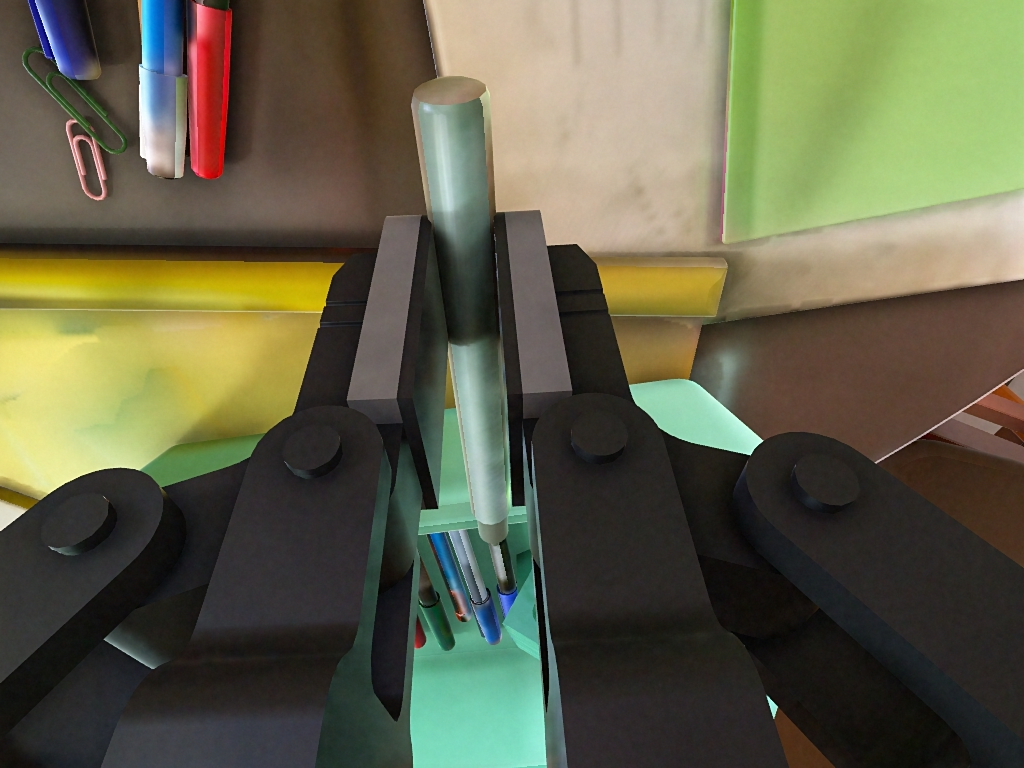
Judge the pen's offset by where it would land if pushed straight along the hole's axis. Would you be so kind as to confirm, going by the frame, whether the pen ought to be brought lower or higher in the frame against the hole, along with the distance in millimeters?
Higher, 3.6 mm
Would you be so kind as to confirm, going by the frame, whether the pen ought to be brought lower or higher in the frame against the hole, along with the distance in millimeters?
Higher, 3.6 mm
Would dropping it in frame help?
No
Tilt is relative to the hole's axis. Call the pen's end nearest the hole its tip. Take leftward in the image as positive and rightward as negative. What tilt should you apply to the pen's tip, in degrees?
-6.9°
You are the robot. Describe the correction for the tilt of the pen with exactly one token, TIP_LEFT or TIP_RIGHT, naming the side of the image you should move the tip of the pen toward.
TIP_RIGHT
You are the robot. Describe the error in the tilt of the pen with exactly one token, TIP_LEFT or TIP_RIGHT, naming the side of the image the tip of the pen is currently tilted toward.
TIP_LEFT
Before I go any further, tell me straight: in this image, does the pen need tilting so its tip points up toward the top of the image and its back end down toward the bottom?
Yes
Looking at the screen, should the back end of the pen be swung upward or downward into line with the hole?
downward
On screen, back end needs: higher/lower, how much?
Lower, 7.5°
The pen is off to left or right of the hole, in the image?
Left
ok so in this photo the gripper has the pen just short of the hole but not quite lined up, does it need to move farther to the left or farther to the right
farther to the right
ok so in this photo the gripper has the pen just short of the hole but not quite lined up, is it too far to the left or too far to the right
too far to the left
